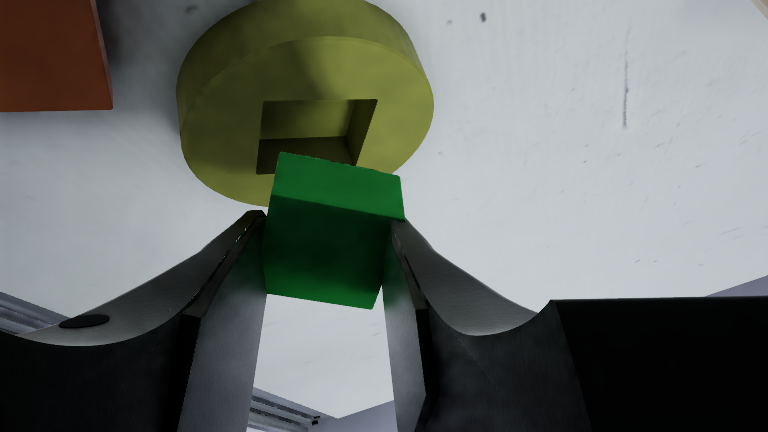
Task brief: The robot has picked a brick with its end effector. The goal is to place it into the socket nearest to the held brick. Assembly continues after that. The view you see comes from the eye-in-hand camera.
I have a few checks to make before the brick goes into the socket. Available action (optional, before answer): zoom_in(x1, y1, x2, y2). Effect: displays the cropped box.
zoom_in(140, 50, 460, 370)
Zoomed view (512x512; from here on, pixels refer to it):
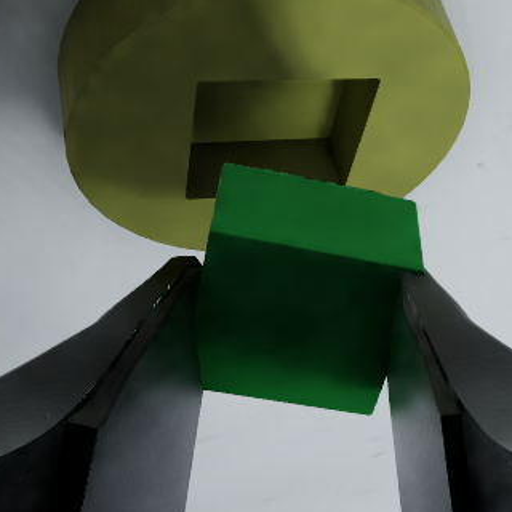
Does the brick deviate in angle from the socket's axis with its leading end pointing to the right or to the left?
Right
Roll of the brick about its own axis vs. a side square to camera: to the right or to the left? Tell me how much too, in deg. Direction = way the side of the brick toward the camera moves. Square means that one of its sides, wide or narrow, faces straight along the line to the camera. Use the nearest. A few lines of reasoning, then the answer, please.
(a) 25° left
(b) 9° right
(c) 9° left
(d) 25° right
Across its leading end, its midline runs from (227, 226) to (376, 255)
Square to the camera, that would run from (226, 236) to (378, 245)
So it's rolled about 9° to the right
Answer: b
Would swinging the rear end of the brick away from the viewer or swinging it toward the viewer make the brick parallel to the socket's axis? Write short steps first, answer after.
If it were straight, the brick would be seen about 58° from end-on
It's seen about 36° from end-on
Its rear end leans 58 - 36 = 22° toward the viewer, so its leading end points away from the viewer
Answer: Away
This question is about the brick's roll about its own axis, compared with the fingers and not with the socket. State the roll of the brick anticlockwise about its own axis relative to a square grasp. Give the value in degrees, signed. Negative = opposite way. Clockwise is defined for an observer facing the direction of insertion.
-13
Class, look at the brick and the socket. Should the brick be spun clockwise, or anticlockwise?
anticlockwise
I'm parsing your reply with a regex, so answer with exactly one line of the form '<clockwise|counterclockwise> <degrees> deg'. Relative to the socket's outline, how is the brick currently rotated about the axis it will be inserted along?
clockwise 4 deg
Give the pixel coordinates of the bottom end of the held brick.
(303, 241)
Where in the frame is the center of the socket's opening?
(278, 141)
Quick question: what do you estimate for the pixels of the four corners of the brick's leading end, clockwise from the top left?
(240, 162), (396, 194), (358, 310), (216, 285)
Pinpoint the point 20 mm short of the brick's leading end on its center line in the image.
(299, 315)
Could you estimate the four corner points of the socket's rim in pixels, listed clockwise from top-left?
(197, 81), (381, 78), (344, 190), (185, 199)
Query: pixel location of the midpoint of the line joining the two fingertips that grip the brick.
(294, 244)
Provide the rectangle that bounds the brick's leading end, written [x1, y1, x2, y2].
[216, 162, 396, 310]
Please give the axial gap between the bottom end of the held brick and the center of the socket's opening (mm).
22.7 mm
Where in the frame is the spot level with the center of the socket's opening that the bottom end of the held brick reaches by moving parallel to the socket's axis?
(277, 142)
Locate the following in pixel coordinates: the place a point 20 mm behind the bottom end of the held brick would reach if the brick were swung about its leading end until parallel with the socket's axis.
(328, 340)
